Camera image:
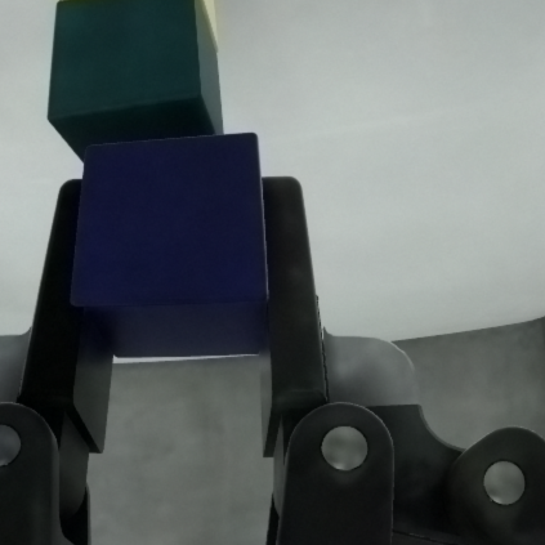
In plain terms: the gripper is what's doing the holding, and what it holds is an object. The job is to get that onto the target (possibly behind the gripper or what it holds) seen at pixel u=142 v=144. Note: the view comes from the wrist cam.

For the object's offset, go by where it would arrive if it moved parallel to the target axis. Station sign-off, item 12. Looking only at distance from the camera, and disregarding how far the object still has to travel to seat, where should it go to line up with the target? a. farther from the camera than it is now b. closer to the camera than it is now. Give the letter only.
a
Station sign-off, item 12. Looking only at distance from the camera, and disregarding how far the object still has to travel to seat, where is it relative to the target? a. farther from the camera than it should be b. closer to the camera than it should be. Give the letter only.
b
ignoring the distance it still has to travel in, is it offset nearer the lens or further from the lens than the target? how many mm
nearer the lens, 2.9 mm
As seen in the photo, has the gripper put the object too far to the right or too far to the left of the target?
It has put it too far to the right.
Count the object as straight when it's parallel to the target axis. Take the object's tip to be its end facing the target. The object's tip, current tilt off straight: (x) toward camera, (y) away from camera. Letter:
y
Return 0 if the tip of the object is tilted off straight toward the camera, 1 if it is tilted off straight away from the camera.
1
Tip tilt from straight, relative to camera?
7° away from the camera.
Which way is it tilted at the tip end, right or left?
right
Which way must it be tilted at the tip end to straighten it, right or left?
left
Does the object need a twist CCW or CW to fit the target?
It needs a 4° twist CCW.
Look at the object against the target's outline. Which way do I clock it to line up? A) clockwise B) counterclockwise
B
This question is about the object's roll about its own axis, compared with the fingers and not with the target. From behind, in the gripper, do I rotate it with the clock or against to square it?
with
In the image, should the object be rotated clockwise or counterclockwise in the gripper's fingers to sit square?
clockwise
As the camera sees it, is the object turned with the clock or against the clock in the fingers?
against
